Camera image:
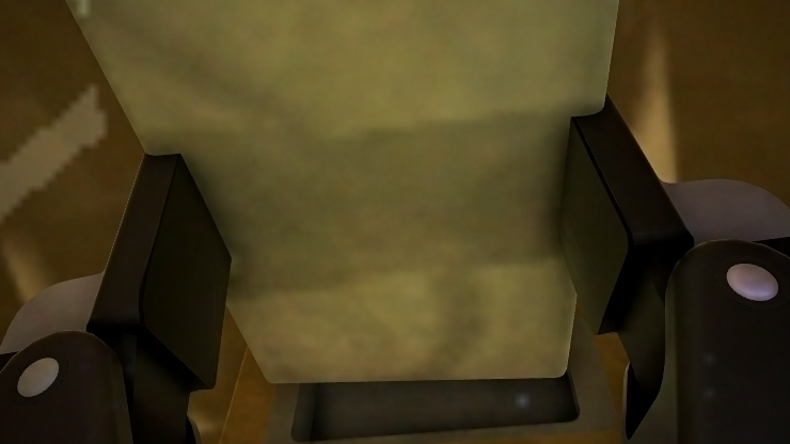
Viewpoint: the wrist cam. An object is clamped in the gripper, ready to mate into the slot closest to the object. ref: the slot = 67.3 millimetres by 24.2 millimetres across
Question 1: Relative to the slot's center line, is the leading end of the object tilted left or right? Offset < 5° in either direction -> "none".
Left

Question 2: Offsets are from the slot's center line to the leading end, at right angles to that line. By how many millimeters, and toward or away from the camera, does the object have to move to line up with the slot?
4 mm toward the camera.

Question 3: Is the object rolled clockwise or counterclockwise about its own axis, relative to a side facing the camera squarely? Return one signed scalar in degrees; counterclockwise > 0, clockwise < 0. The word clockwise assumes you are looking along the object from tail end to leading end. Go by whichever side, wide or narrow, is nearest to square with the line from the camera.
-10

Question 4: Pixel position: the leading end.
(411, 341)

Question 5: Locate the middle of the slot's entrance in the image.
(425, 383)

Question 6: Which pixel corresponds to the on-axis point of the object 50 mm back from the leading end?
(379, 168)

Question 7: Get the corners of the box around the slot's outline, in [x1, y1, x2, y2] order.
[288, 325, 582, 443]

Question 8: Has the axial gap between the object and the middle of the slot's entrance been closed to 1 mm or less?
No

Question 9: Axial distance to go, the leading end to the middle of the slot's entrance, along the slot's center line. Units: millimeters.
12 mm

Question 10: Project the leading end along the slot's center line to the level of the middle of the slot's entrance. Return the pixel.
(422, 368)
